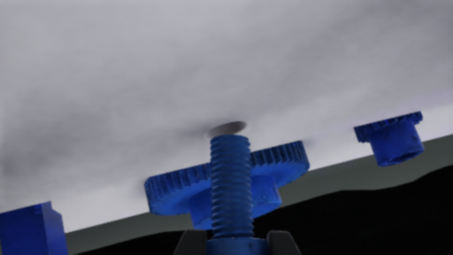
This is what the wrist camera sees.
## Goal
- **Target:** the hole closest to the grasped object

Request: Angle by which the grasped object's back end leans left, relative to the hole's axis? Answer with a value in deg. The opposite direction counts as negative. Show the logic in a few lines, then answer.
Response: Leading end at [230, 140]
20 mm back along its center line: [233, 241]
If it were straight, that would be at [258, 237]
The difference has a component of 24.6 px left
At about 5.26 px/mm, that's 24.6 / 5.26 = 4.7 mm
Its back end leans asin(4.7 / 20) = 14° that way, so its leading end points right
Answer: 14
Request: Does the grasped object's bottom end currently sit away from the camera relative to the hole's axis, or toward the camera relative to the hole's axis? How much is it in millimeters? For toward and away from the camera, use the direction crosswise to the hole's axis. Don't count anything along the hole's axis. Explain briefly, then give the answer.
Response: Leading end at [230, 140], hole at [225, 131]
Gap along the axis ≈ 4.2 mm
Pushed straight in, it lands at [224, 121]
Its miss has a component of 9.4 px toward the camera
Scale that way ≈ 1.47 px/mm
Offset = 9.4 / 1.47 = 6.4 mm
Answer: toward, 6.4 mm
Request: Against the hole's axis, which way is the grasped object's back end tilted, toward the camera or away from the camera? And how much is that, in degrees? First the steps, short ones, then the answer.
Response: If it were straight, the grasped object would be seen about 74° from end-on
It's seen about 72° from end-on
Its back end leans 74 - 72 = 2° toward the camera, so its leading end points away from the camera
Answer: toward, 2°
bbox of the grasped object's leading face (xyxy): [209, 134, 250, 146]
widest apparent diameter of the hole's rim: 42 px
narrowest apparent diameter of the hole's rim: 13 px
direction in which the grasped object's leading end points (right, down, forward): [-0.03, -0.94, 0.33]
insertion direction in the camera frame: [-0.27, -0.91, 0.31]
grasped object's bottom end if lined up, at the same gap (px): [231, 149]
